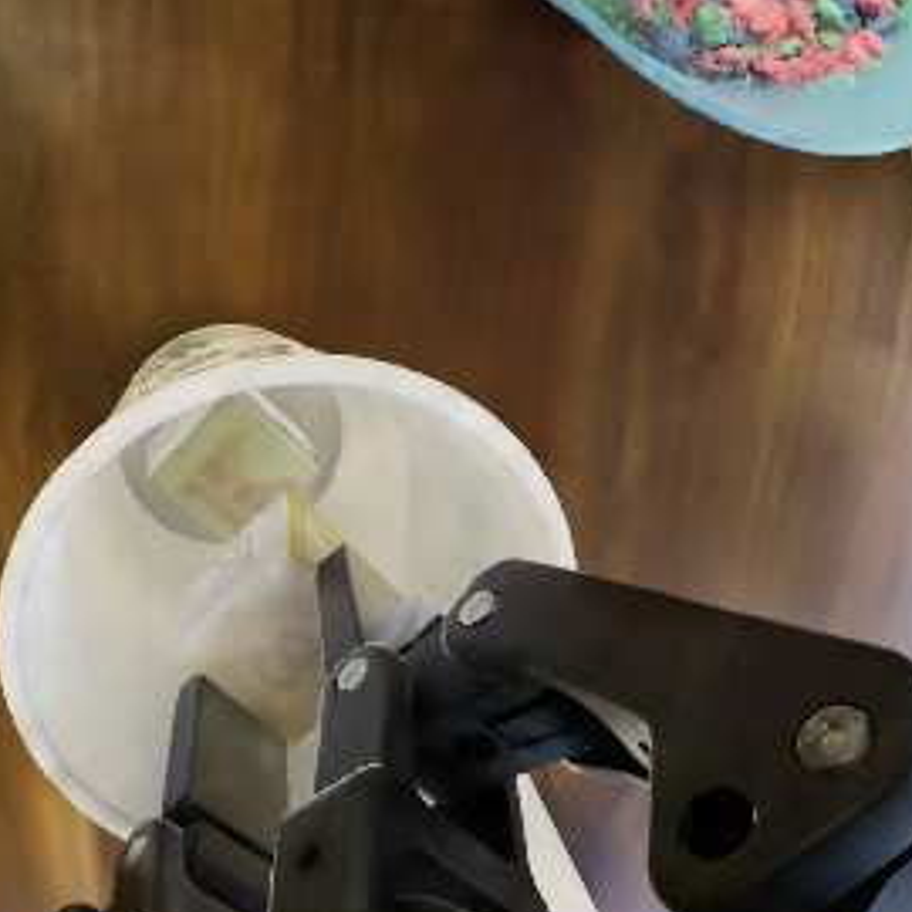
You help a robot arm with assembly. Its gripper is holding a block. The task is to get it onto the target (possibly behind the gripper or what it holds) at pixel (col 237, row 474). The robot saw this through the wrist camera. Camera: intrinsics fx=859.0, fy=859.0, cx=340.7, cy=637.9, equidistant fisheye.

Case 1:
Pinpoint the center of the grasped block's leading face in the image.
(288, 580)

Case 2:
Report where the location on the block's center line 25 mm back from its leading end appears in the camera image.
(289, 646)

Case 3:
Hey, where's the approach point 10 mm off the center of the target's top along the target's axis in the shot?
(242, 489)

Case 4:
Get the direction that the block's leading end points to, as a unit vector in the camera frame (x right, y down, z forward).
[-0.06, -0.52, 0.85]

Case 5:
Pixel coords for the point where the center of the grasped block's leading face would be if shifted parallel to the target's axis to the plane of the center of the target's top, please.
(265, 518)

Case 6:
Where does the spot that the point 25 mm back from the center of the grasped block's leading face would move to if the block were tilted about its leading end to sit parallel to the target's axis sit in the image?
(311, 643)

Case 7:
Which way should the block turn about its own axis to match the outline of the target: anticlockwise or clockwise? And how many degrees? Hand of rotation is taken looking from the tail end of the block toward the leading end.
0°

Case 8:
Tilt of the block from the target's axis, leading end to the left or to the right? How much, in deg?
right, 9°

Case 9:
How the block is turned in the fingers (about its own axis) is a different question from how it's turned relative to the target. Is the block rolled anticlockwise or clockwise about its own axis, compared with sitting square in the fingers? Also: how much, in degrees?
0°

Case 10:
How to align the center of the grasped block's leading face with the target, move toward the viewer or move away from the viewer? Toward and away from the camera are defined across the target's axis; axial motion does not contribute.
toward

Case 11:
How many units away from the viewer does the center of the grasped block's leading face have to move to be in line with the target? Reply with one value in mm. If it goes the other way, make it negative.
-13
